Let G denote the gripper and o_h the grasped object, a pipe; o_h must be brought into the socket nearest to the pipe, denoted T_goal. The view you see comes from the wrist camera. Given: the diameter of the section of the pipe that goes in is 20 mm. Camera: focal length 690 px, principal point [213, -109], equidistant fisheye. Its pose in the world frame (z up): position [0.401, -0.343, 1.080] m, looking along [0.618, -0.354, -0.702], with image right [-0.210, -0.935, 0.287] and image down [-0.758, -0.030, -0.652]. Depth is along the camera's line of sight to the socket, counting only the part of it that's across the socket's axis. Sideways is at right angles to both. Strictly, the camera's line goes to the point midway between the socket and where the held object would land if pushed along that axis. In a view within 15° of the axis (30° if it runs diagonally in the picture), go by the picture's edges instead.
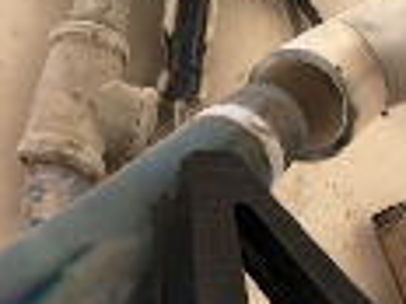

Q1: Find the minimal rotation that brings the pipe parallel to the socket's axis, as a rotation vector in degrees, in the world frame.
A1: [-1, 1, -4]
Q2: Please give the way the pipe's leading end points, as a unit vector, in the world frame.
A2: [0.51, -0.75, -0.42]
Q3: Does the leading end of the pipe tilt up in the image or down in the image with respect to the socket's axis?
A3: up
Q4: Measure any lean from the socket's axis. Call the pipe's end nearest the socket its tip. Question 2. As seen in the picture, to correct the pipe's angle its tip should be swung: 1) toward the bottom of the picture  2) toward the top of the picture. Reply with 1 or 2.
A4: 1
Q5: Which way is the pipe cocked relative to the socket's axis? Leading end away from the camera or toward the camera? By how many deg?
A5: 1° away
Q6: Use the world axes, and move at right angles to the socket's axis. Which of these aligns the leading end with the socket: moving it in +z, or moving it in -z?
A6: +z
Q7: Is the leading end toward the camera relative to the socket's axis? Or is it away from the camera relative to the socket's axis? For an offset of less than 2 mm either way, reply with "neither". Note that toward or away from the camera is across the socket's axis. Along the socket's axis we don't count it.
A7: away
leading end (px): [264, 125]
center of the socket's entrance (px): [298, 106]
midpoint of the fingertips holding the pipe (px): [156, 198]
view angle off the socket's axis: 32°
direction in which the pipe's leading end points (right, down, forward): [0.47, -0.09, 0.88]
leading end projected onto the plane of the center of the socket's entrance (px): [275, 118]
